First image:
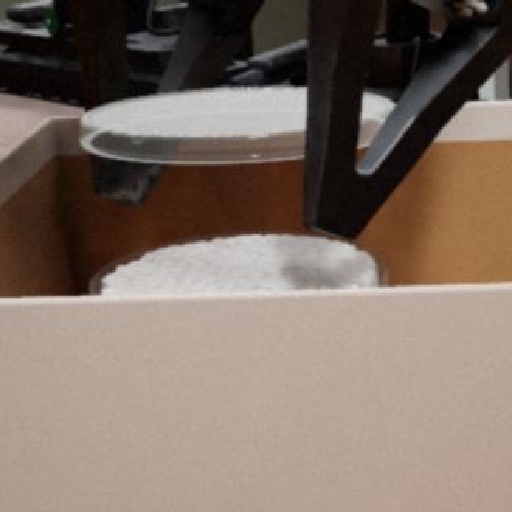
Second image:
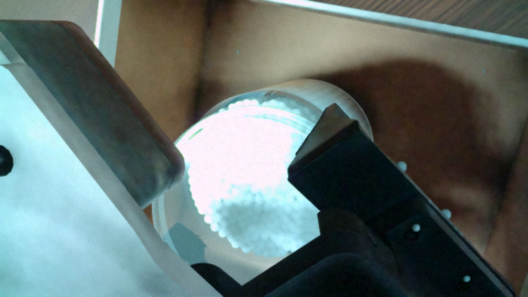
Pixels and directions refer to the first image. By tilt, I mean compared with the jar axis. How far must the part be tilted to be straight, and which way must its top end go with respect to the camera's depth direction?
3 degrees, top end toward the camera
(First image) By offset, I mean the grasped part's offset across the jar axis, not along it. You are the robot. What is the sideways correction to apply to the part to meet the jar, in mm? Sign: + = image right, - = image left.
-3.3 mm
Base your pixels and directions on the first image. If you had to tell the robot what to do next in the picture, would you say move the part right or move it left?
I'd say move it left.
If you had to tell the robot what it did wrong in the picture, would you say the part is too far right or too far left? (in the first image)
I'd say it's too far right.
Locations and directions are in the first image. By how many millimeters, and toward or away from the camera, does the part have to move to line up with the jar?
10.5 mm toward the camera.
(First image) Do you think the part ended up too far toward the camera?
No
